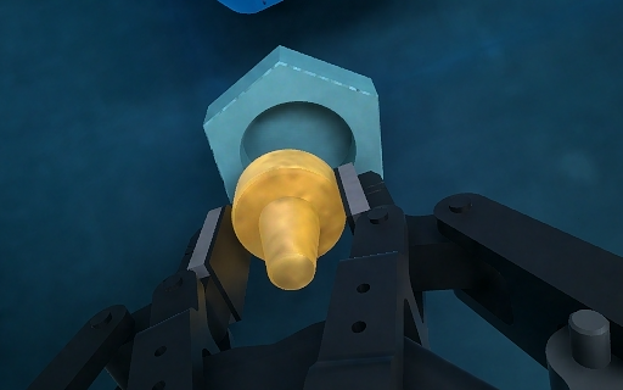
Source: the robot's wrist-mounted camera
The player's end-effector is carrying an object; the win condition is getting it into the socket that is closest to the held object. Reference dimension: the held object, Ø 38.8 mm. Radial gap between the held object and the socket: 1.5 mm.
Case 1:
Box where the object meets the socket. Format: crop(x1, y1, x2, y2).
crop(160, 20, 480, 340)
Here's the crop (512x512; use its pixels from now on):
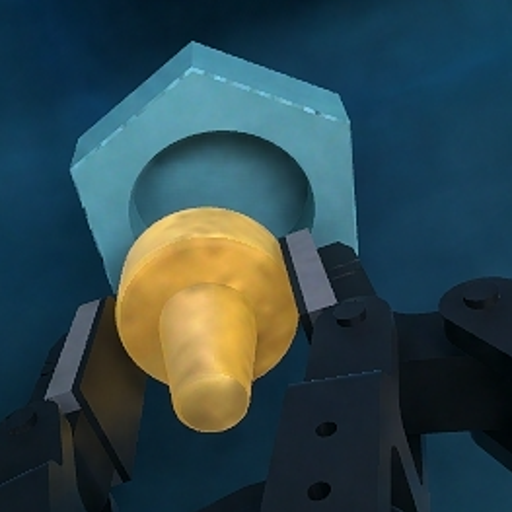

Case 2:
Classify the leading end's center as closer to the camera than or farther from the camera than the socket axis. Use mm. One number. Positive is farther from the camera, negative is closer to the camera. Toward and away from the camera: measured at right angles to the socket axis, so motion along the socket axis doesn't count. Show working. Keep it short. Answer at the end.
Leading end at (206, 282), socket at (222, 216)
Gap along the axis ≈ 5.3 mm
Pushed straight in, it lands at (206, 268)
Its miss has a component of 51.8 px farther from the camera
Scale that way ≈ 3.54 px/mm
Offset = 51.8 / 3.54 = 14.6 mm
=> 14.6

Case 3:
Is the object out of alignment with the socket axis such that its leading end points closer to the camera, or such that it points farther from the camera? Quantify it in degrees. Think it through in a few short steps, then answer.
Leading end at (206, 282)
30 mm back along its center line: (209, 357)
If it were straight, that would be at (208, 376)
The difference has a component of 17.6 px closer to the camera
At about 3.63 px/mm, that's 17.6 / 3.63 = 4.8 mm
Its back end leans asin(4.8 / 30) = 9° that way, so its leading end points farther from the camera
=> farther, 9 deg

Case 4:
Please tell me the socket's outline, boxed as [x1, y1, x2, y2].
[128, 131, 314, 288]

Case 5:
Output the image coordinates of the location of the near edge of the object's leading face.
(203, 205)

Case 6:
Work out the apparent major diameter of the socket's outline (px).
186 px

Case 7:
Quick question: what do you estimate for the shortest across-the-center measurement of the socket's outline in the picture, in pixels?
157 px

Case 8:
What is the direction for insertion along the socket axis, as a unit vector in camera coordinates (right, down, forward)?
[-0.05, -0.62, 0.79]

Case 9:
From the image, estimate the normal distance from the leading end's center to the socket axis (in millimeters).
15.2 mm
